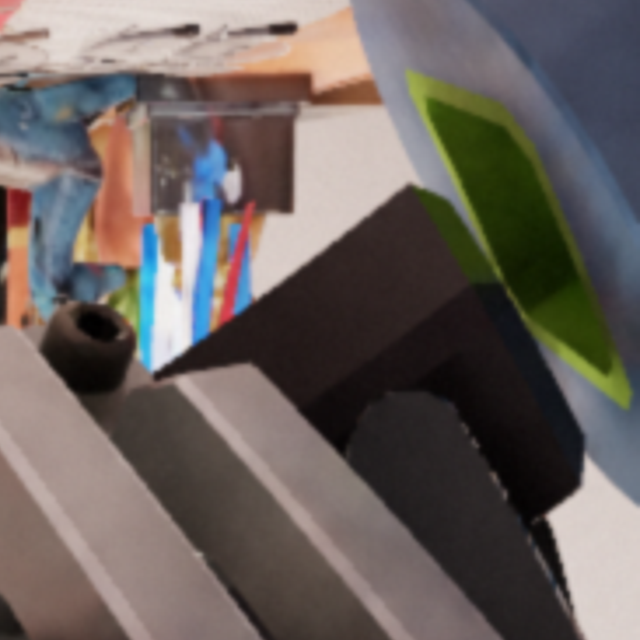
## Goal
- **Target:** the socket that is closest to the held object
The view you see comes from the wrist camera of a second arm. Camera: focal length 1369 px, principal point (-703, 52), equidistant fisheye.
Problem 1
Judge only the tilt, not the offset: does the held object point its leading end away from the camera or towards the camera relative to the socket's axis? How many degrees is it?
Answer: Towards, 12 degrees
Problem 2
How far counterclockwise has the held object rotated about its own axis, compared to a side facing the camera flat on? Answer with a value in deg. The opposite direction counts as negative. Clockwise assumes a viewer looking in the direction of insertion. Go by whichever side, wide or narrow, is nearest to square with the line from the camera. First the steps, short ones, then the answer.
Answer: Across its leading end, its midline runs from (462, 218) to (568, 406)
Square to the camera, that would run from (451, 203) to (582, 432)
So it's rolled about 36° clockwise
Final answer: -36
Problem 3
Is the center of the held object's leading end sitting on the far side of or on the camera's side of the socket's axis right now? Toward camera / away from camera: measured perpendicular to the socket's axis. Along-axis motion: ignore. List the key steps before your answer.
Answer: Leading end at (519, 316), socket at (517, 230)
Gap along the axis ≈ 5.4 mm
Pushed straight in, it lands at (574, 273)
Its miss has a component of 28.6 px towards the camera
Scale that way ≈ 3.26 px/mm
Offset = 28.6 / 3.26 = 8.8 mm
Final answer: Camera's side
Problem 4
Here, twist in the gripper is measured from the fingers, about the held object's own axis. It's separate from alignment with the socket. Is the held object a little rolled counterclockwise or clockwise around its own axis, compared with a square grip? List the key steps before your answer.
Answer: Across its leading end, its midline runs from (462, 218) to (568, 406)
Square in the fingers, that would run from (457, 210) to (573, 415)
So it's rolled about 8° clockwise
Final answer: Clockwise
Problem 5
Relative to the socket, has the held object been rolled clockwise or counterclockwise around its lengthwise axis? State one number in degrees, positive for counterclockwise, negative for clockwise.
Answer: -8
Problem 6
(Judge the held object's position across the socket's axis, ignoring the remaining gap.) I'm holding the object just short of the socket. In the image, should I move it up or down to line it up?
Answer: up
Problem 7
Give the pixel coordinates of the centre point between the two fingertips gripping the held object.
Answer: (356, 313)
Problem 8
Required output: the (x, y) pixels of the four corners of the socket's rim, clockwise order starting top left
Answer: (415, 91), (517, 131), (621, 389), (515, 307)
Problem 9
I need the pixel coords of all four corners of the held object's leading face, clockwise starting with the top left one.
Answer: (425, 163), (503, 284), (531, 341), (608, 481)
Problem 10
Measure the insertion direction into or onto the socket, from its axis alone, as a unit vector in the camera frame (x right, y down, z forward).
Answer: [0.73, -0.55, -0.41]
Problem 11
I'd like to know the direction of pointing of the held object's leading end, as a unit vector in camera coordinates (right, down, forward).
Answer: [0.58, -0.61, -0.54]
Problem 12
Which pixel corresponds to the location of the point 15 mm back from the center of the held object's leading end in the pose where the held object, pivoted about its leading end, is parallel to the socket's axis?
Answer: (354, 431)
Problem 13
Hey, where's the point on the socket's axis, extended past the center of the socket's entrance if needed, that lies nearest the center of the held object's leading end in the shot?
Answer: (466, 268)
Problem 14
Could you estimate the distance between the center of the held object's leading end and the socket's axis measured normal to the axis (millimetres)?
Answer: 10.3 mm
